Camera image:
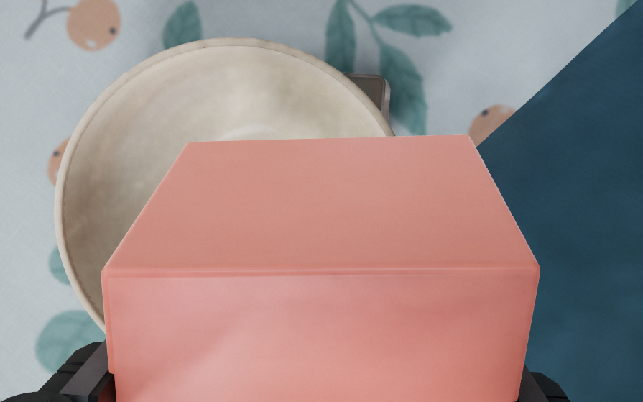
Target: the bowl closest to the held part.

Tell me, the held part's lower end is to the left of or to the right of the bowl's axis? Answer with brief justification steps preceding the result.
Leading end at (319, 266), bowl at (234, 223)
Gap along the axis ≈ 37.6 mm
Pushed straight in, it lands at (316, 227)
Its miss has a component of 81.7 px to the right
Scale that way ≈ 3.09 px/mm
Offset = 81.7 / 3.09 = 26.4 mm
So: right
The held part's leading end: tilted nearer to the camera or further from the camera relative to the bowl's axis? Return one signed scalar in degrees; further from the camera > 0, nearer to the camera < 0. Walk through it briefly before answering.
Leading end at (319, 266)
50 mm back along its center line: (311, 387)
If it were straight, that would be at (325, 350)
The difference has a component of 40.3 px further from the camera
At about 4.61 px/mm, that's 40.3 / 4.61 = 8.7 mm
Its tail end leans asin(8.7 / 50) = 10° that way, so its leading end points nearer to the camera
So: -10
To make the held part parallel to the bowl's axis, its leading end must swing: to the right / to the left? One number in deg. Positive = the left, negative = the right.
2
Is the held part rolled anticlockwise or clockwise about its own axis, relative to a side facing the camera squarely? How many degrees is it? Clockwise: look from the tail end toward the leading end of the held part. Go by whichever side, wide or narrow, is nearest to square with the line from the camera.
1° anticlockwise
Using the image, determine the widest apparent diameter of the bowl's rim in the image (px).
347
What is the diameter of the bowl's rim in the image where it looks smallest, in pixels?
334
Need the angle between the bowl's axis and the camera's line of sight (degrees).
17
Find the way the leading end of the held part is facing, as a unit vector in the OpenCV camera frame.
[0.07, -0.36, 0.93]
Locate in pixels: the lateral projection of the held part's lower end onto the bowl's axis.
(221, 261)
